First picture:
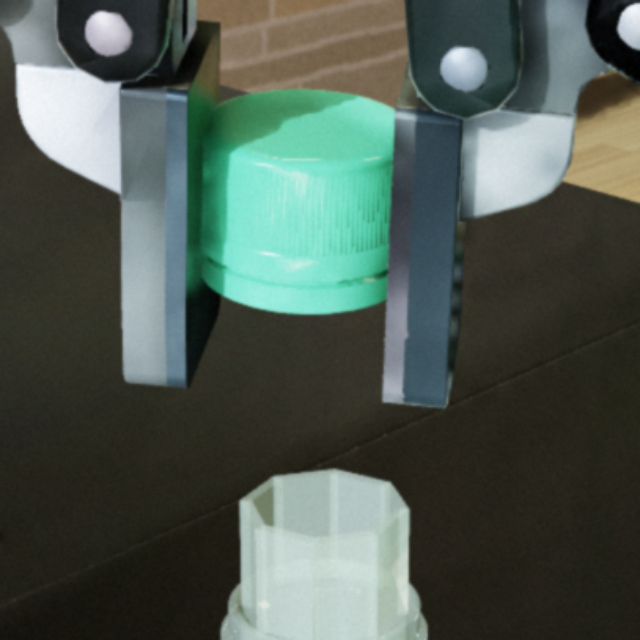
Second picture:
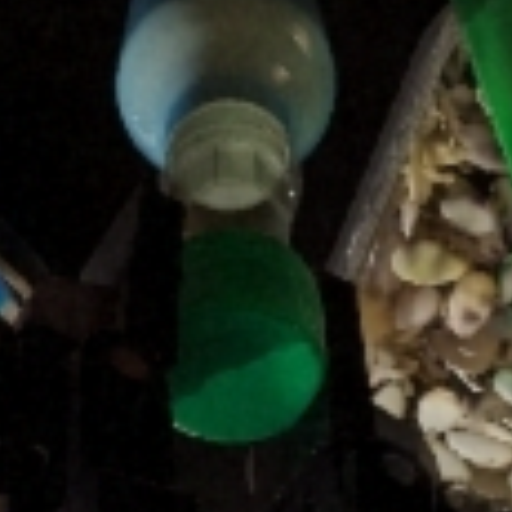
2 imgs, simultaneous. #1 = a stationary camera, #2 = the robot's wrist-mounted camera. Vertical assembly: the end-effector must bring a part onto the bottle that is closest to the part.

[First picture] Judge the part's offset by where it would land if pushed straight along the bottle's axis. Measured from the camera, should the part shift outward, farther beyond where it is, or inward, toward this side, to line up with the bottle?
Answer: Inward

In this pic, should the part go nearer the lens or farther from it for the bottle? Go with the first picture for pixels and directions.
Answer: Nearer

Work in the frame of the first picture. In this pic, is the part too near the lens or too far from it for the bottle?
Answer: Too far

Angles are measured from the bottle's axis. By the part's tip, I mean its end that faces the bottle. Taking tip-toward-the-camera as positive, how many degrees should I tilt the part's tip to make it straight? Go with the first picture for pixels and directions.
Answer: 4 degrees

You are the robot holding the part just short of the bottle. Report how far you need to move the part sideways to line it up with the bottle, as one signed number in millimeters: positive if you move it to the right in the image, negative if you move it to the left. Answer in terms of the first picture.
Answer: +2 mm
